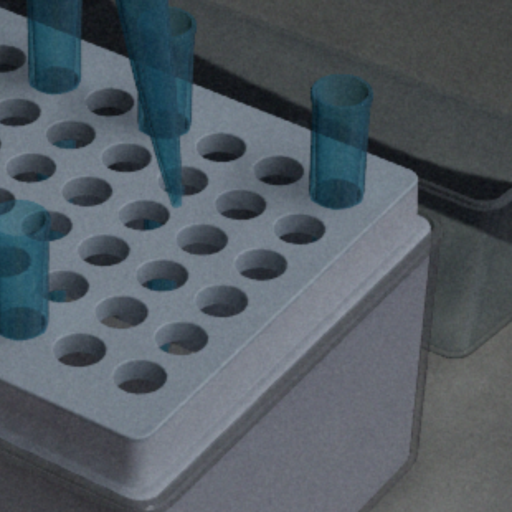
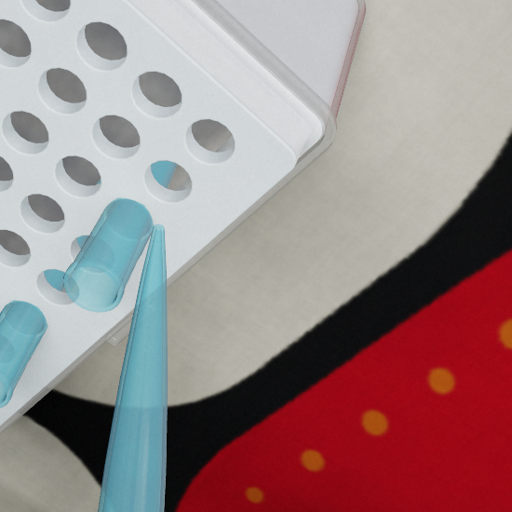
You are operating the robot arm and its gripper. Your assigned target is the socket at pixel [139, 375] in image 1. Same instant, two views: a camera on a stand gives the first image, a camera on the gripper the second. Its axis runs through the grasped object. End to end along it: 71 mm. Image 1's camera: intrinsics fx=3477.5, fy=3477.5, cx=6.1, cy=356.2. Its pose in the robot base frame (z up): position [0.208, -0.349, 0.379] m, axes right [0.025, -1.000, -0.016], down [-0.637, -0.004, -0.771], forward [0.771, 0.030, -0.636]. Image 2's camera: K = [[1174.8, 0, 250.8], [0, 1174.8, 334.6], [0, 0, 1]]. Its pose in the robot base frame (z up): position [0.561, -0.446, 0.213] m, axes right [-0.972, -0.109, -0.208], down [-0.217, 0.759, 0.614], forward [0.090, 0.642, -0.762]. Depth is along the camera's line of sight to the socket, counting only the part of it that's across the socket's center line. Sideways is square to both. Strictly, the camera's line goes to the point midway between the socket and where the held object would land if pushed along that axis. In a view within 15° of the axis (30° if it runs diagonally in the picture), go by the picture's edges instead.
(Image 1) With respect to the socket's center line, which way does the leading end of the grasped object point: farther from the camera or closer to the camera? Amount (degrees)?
12° farther
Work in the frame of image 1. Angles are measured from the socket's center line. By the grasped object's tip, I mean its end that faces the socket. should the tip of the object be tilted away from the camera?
no
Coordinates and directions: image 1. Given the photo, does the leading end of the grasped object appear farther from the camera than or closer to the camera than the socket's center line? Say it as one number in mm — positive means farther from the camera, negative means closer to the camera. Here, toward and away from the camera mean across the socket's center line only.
-0.3
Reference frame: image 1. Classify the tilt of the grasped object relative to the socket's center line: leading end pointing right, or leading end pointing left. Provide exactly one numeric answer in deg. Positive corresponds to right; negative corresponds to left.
7
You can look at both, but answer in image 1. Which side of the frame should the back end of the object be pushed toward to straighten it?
Right
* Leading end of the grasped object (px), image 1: (176, 203)
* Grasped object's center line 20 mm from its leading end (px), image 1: (159, 105)
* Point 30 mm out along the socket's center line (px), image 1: (141, 208)
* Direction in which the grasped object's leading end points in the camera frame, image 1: [0.15, 0.62, 0.77]
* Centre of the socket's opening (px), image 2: (209, 142)
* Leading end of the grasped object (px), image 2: (158, 228)
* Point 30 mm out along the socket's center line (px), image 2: (156, 253)
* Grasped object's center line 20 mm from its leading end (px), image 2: (147, 343)
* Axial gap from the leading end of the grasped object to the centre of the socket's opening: 31.0 mm
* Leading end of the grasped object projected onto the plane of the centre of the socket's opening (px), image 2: (214, 114)
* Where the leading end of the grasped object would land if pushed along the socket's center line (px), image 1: (173, 377)
